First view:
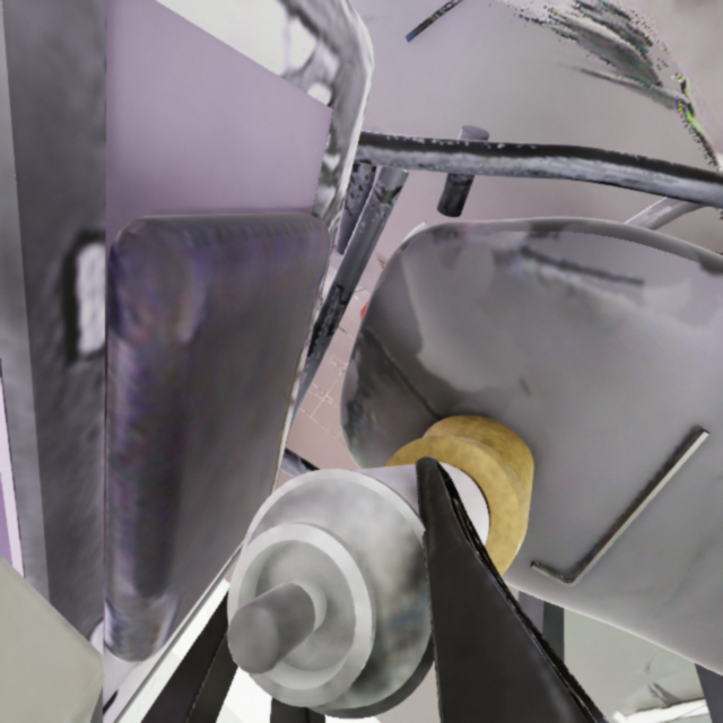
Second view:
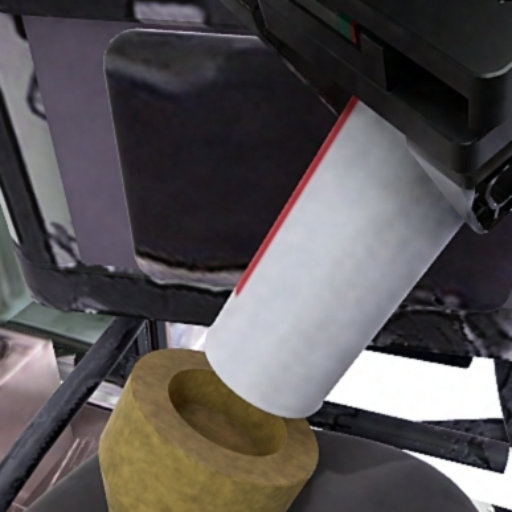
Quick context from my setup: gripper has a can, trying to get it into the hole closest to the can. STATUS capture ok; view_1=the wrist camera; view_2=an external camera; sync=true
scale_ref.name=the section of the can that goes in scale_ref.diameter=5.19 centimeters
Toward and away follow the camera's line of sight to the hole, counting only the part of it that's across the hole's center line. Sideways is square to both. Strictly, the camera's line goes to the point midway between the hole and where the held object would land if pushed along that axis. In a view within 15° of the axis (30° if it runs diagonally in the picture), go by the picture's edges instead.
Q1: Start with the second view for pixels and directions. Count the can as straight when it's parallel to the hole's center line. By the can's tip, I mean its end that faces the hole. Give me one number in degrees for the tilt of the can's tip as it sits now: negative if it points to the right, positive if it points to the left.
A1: +4°
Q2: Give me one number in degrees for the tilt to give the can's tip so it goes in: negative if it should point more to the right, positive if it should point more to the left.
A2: -4°
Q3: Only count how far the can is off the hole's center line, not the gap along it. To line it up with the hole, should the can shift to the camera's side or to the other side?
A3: the other side
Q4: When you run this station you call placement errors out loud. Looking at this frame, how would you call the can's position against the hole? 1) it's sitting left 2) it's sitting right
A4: 2
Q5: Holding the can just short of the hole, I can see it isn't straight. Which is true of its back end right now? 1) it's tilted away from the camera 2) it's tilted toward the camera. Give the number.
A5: 2
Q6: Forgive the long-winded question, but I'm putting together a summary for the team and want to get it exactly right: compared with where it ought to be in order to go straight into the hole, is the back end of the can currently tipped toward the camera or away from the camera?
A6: Toward
